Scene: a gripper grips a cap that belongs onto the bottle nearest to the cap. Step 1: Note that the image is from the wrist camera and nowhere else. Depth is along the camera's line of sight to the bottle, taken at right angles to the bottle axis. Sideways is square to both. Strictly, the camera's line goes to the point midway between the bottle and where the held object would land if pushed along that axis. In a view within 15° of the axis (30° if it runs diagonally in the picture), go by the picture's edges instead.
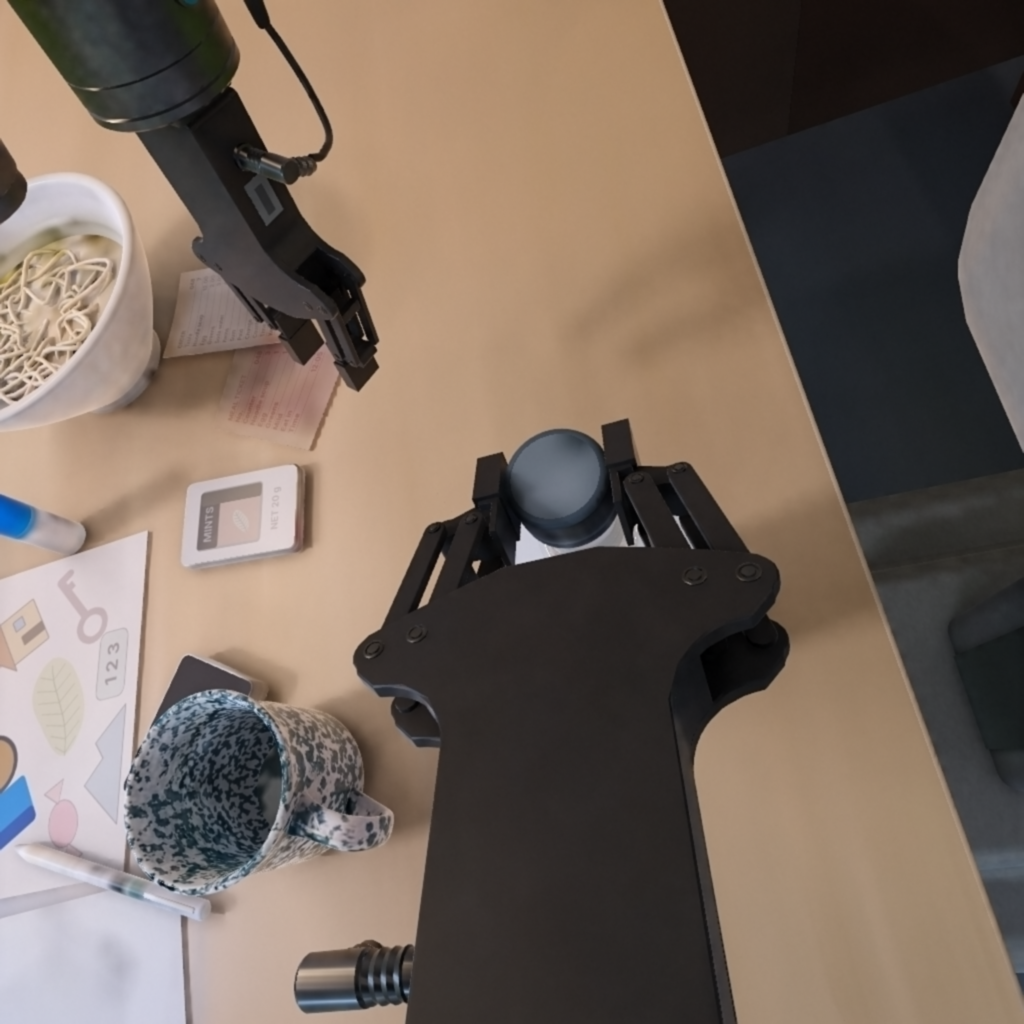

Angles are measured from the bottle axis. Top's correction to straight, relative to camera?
3° toward the camera.
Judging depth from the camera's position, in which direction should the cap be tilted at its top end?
Toward the camera's position
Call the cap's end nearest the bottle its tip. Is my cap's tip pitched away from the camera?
No.
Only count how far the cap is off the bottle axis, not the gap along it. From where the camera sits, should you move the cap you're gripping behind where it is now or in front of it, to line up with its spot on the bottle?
In front
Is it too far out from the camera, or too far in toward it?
Too far out from the camera, 2.4 mm.
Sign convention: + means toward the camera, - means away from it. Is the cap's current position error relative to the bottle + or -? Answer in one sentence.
The error is -.
